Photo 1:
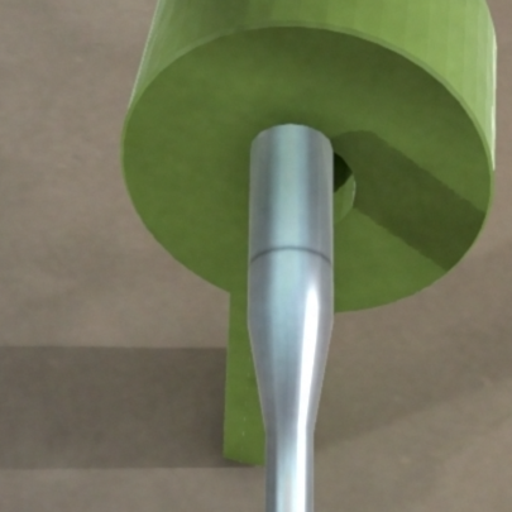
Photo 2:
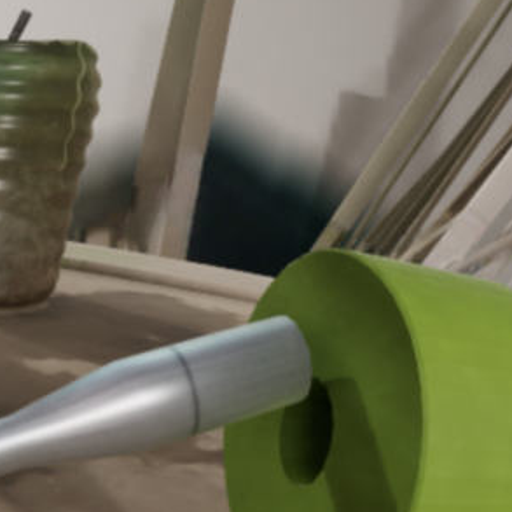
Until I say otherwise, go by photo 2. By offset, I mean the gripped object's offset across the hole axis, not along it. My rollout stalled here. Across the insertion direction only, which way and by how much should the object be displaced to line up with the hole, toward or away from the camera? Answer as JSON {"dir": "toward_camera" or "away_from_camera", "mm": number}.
{"dir": "away_from_camera", "mm": 1.7}

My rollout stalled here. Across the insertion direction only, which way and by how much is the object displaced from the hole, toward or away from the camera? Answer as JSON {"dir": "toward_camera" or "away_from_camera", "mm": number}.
{"dir": "toward_camera", "mm": 1.7}

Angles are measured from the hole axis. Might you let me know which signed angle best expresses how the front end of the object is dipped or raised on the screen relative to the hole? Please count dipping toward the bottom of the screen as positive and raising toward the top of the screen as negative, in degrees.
-21°

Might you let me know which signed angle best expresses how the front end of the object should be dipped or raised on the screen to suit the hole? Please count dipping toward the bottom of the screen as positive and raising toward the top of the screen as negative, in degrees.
+21°

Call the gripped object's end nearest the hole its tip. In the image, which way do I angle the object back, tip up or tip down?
Tip down

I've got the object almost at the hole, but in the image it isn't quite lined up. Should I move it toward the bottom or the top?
bottom
